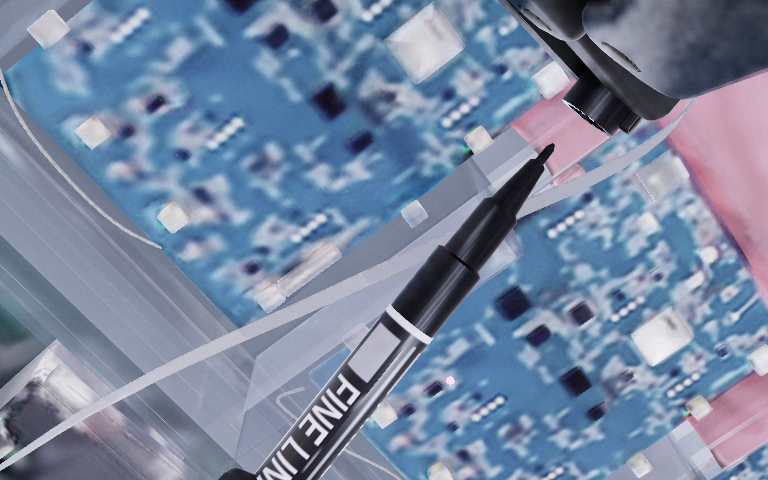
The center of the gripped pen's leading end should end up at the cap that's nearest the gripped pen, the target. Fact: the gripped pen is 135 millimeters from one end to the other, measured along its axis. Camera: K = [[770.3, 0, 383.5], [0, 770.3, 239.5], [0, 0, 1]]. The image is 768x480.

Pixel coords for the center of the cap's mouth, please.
(587, 118)

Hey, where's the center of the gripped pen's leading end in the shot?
(553, 144)

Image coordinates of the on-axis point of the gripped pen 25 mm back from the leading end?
(464, 254)

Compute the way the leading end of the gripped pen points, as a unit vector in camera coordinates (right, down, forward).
[0.62, -0.78, -0.04]

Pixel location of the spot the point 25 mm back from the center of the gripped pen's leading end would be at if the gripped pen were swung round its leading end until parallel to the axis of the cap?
(464, 253)

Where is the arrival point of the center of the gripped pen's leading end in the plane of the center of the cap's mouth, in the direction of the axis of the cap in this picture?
(579, 112)

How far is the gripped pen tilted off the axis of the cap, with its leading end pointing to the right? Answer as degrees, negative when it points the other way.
-1

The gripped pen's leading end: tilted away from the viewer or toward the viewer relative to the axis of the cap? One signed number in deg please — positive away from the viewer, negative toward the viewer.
9

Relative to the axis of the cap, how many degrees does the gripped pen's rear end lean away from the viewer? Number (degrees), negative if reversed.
-9
